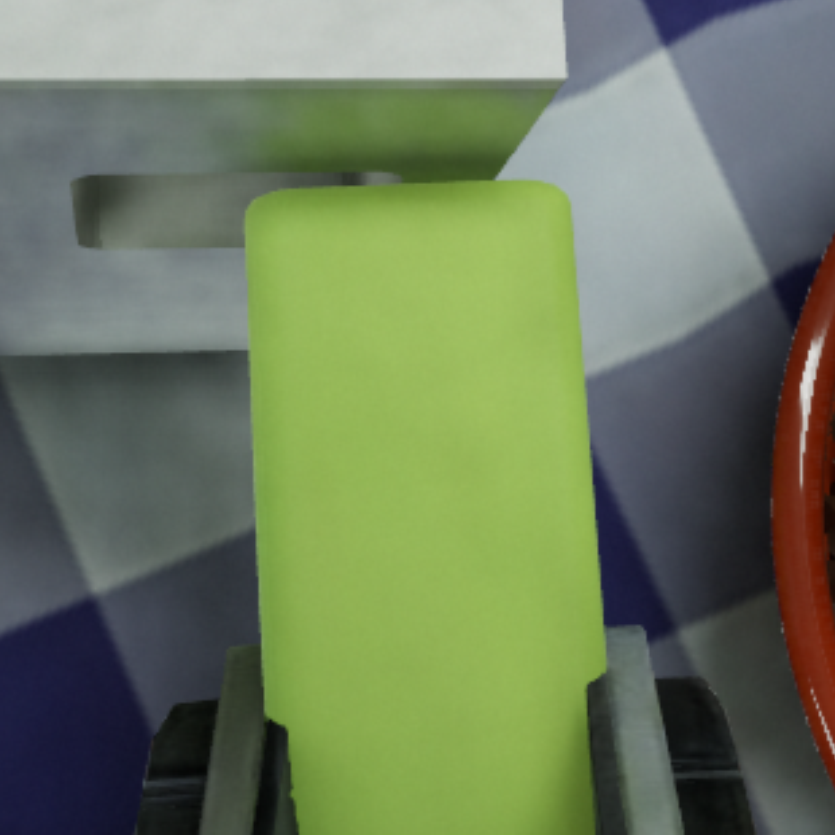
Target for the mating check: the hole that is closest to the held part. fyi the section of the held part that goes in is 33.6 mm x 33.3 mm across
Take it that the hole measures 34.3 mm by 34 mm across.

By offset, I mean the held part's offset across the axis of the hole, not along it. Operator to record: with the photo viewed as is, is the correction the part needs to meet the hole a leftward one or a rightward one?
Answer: Leftward
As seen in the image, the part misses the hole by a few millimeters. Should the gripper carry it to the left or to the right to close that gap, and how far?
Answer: To the left, 18.4 mm
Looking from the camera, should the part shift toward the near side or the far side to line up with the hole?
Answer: Far side
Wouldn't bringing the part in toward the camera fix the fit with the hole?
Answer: No
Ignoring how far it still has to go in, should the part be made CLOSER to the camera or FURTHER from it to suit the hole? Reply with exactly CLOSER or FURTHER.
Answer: FURTHER
